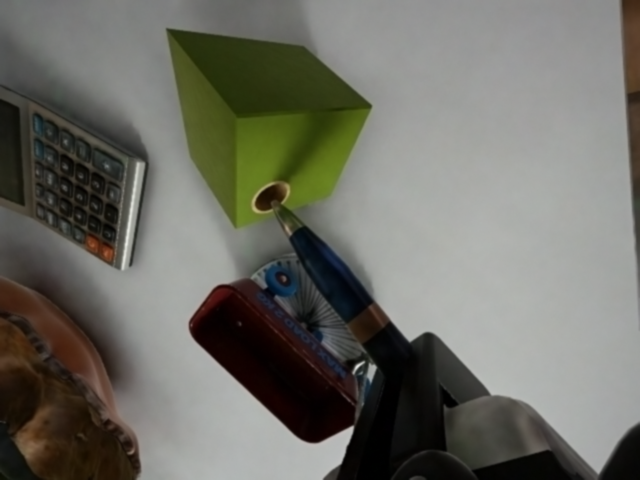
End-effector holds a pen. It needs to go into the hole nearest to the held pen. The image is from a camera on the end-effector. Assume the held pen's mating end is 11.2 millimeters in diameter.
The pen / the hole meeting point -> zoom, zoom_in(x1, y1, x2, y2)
zoom_in(220, 150, 380, 310)
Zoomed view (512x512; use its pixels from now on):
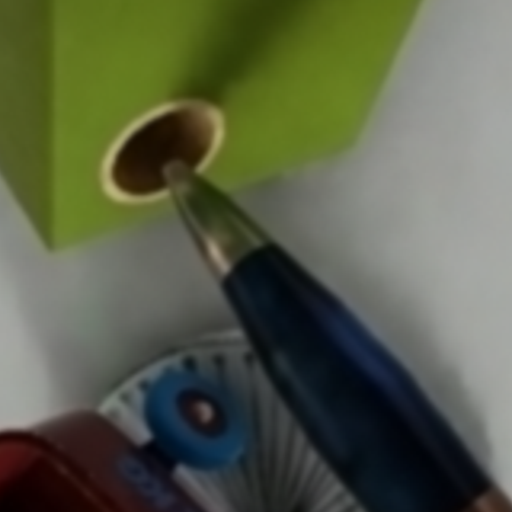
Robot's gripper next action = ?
Move the pen 1.6 mm farther from the camera. Then slide it straight in.
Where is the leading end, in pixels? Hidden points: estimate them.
(172, 168)
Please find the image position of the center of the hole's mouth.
(165, 153)
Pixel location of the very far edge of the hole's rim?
(183, 179)
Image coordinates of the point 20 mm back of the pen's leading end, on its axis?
(281, 307)
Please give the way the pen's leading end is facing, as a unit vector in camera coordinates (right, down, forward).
[-0.60, -0.73, 0.32]
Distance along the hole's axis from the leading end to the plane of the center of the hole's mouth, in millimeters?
3.0 mm
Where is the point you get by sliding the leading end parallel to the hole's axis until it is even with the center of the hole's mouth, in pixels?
(157, 148)
